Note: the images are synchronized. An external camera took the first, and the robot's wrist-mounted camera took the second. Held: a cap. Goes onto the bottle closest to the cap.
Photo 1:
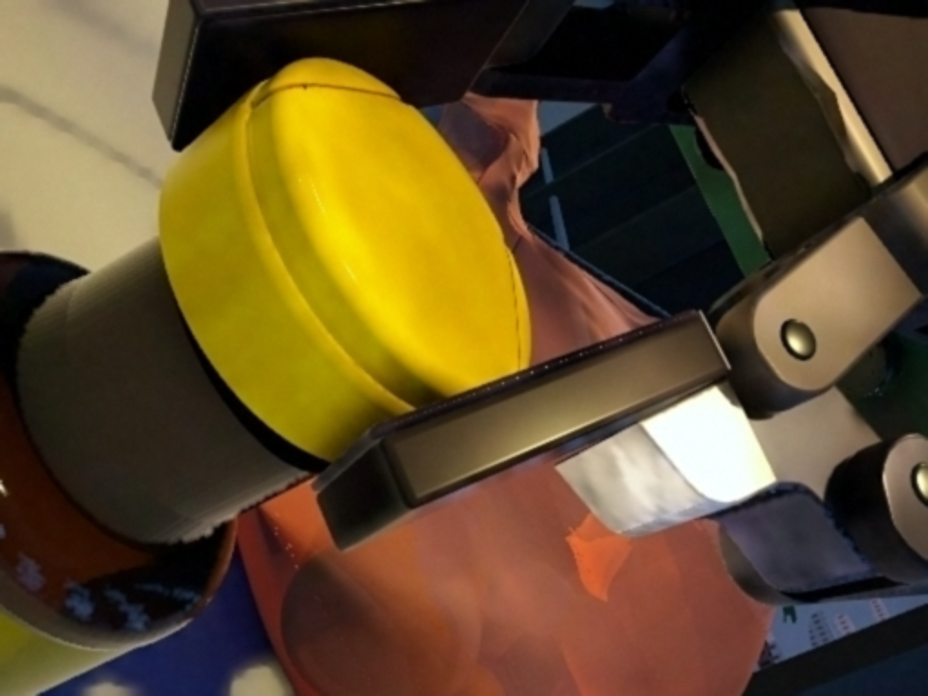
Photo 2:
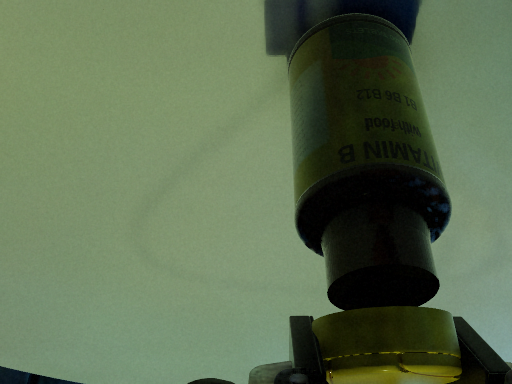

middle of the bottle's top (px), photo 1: (266, 341)
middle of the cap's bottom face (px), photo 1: (310, 295)
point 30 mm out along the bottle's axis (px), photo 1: (500, 213)
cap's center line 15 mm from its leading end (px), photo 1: (417, 228)
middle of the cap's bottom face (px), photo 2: (380, 321)
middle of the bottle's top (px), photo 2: (382, 291)
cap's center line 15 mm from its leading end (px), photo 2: (386, 376)
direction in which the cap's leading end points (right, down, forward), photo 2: [-0.01, -0.91, 0.42]
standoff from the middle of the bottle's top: 8 mm
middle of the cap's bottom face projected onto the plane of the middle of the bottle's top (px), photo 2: (376, 295)
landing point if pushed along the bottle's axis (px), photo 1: (250, 329)
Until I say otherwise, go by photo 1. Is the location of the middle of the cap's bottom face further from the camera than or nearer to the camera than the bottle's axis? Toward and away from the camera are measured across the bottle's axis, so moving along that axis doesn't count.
nearer
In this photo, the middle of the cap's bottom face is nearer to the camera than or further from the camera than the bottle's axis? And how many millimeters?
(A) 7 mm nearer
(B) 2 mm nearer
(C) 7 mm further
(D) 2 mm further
B
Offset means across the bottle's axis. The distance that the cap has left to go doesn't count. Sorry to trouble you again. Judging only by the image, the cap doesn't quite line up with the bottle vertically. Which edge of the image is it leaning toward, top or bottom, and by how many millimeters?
Top, 2 mm
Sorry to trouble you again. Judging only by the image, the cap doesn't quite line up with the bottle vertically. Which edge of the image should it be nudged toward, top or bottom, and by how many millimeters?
Bottom, 2 mm
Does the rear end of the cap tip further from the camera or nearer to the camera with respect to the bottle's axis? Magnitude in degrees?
nearer, 13°
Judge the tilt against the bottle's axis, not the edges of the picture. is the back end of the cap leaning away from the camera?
no
